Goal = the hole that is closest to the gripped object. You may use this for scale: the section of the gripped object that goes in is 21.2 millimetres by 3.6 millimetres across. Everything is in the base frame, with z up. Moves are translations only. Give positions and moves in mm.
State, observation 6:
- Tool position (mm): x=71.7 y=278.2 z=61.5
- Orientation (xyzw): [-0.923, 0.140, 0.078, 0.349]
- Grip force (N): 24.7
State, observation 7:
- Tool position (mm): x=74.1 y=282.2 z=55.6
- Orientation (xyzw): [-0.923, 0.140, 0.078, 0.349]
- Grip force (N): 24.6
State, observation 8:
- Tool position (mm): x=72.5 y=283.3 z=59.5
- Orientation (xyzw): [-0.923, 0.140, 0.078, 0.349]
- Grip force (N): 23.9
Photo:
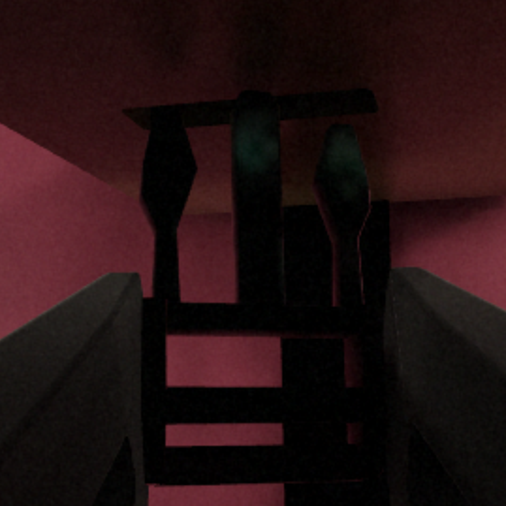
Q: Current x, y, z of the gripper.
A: x=72.5 y=283.3 z=59.5
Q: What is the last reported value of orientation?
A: [-0.923, 0.140, 0.078, 0.349]
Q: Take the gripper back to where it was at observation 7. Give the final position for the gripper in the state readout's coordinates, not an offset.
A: x=74.1 y=282.2 z=55.6
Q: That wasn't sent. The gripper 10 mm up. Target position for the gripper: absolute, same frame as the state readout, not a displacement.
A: x=72.5 y=283.3 z=69.5
